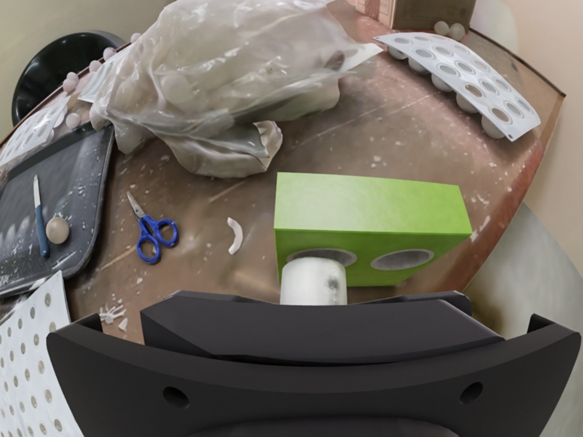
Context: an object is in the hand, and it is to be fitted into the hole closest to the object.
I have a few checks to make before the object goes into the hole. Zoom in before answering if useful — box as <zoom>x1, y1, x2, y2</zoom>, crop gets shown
<zoom>240, 160, 400, 320</zoom>
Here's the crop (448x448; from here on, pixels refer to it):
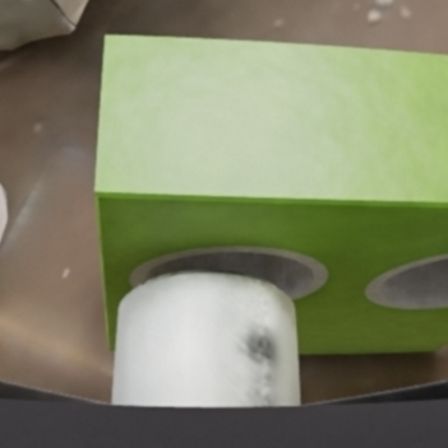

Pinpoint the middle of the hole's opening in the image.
(228, 281)

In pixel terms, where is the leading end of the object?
(206, 308)

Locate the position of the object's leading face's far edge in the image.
(208, 343)

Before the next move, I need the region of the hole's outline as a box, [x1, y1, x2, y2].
[143, 252, 313, 305]

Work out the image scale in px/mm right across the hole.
4.9

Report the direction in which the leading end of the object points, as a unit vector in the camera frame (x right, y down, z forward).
[0.05, -0.79, 0.61]

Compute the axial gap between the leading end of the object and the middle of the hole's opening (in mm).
7.2 mm

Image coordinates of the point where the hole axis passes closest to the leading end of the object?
(229, 315)

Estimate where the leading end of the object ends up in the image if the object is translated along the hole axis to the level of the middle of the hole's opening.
(206, 273)

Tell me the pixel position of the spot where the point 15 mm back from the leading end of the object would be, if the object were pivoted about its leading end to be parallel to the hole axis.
(206, 384)

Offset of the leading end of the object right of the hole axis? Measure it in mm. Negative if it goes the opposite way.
-4.5

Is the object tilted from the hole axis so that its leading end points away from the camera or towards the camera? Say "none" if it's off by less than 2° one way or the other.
Away

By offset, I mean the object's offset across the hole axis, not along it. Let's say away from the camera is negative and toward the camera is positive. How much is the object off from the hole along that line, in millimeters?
+5.7 mm

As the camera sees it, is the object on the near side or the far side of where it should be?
the near side
